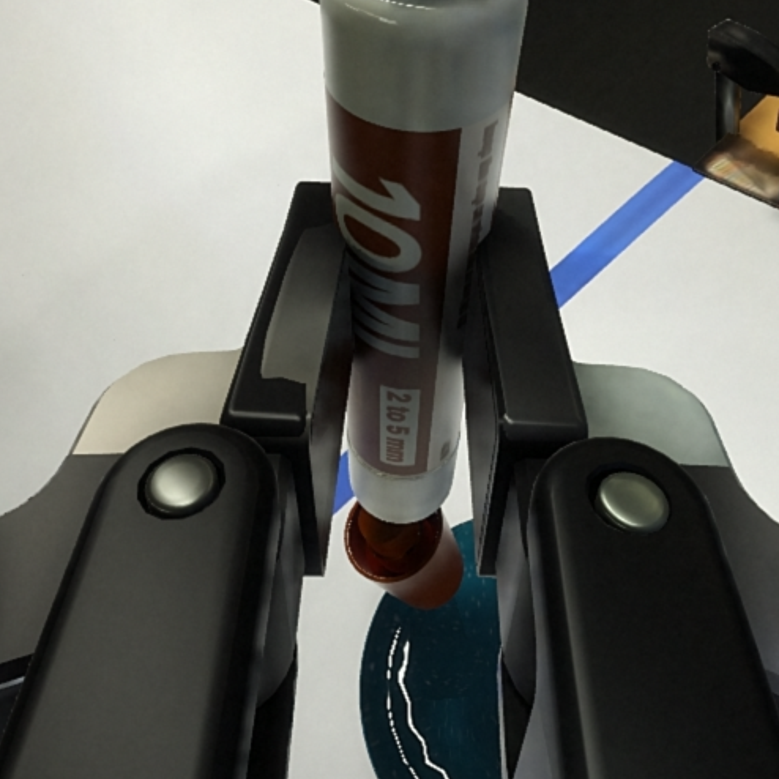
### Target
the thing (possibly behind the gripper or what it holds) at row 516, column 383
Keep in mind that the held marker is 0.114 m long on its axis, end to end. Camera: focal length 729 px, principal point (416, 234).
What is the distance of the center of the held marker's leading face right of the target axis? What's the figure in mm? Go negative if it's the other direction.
5.0
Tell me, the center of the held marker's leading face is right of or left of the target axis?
right
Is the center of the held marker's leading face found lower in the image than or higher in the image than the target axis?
higher
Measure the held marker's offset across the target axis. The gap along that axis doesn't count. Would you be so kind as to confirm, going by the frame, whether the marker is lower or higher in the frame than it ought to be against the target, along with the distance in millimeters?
Higher, 5.0 mm
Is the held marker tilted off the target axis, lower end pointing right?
no
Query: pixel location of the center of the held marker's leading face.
(401, 472)
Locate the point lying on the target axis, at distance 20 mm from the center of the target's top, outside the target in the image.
(340, 465)
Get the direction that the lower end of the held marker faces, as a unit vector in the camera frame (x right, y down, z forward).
[-0.04, 0.68, 0.73]
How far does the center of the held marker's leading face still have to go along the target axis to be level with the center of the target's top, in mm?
5.1 mm
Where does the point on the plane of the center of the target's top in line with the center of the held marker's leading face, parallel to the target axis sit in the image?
(410, 484)
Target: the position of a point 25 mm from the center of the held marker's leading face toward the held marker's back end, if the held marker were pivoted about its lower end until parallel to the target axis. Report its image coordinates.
(349, 399)
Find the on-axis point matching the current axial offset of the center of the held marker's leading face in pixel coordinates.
(373, 504)
